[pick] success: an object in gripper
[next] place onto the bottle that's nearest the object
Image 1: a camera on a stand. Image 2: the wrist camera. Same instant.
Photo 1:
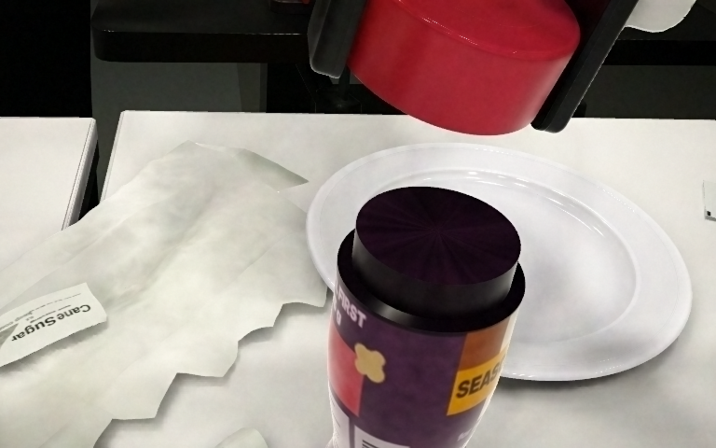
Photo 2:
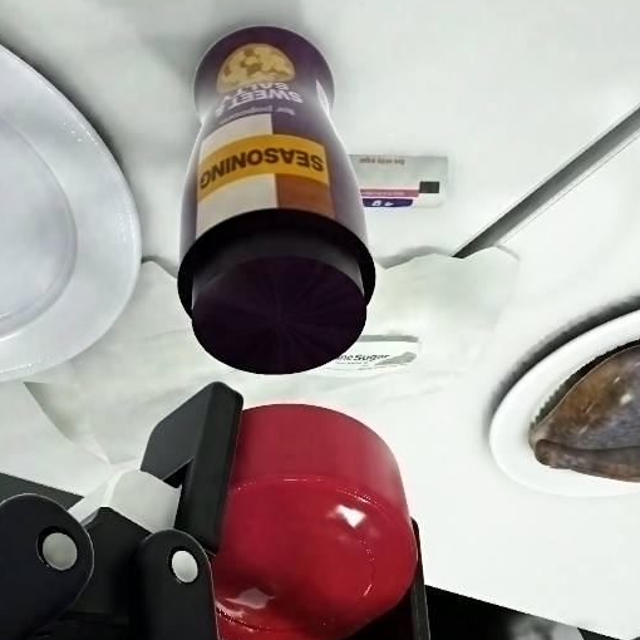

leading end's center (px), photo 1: (438, 64)
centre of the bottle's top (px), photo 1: (438, 231)
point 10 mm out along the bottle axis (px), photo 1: (445, 198)
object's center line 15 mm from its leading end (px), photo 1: (465, 6)
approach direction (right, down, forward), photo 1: [-0.10, 0.81, 0.57]
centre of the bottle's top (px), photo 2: (280, 320)
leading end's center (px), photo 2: (284, 494)
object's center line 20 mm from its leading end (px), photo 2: (287, 573)
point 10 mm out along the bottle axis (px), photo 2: (282, 352)
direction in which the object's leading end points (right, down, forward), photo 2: [-0.07, -0.52, 0.85]
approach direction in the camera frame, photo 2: [-0.09, -0.73, 0.68]
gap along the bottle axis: 41.2 mm
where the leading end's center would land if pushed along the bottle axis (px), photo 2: (275, 345)
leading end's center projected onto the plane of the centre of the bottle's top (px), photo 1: (412, 213)
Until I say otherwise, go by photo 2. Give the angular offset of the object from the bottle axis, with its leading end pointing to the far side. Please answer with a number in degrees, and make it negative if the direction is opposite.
16
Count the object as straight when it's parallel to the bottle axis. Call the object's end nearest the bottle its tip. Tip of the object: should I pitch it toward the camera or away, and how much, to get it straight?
Toward, 16°
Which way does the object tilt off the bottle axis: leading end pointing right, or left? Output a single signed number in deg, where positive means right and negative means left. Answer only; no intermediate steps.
1
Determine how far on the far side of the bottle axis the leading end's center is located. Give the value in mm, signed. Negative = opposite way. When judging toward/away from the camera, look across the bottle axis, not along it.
9.2
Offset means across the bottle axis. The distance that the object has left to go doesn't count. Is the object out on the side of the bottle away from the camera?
Yes
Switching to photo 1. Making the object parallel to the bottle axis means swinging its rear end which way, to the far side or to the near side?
far side
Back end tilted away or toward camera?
toward
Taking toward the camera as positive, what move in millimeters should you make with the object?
5.9 mm
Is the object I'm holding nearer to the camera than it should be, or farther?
It's farther than it should be.
